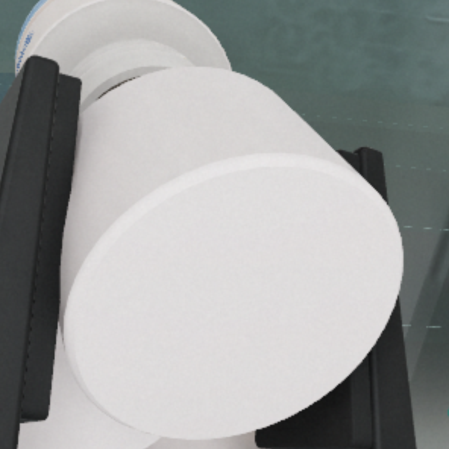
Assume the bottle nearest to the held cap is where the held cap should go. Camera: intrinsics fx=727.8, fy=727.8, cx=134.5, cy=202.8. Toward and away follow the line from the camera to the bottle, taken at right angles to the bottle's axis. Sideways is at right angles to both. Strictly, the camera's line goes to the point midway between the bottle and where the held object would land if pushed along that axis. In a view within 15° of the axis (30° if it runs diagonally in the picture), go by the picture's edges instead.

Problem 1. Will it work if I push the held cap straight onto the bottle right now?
No. Tilt the held cap's rear end 9 deg toward the camera, pivoting on its leading end. Move the held cap 4.9 mm toward the camera. Then slide it straight on.
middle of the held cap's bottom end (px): (177, 200)
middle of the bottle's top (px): (151, 150)
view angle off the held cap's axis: 35 deg
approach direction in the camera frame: [-0.16, -0.39, 0.91]
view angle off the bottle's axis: 21 deg
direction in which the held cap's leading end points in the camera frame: [-0.23, -0.50, 0.84]
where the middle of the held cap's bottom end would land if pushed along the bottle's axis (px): (164, 176)
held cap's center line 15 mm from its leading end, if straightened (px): (202, 246)
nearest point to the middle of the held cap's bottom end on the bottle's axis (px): (163, 172)
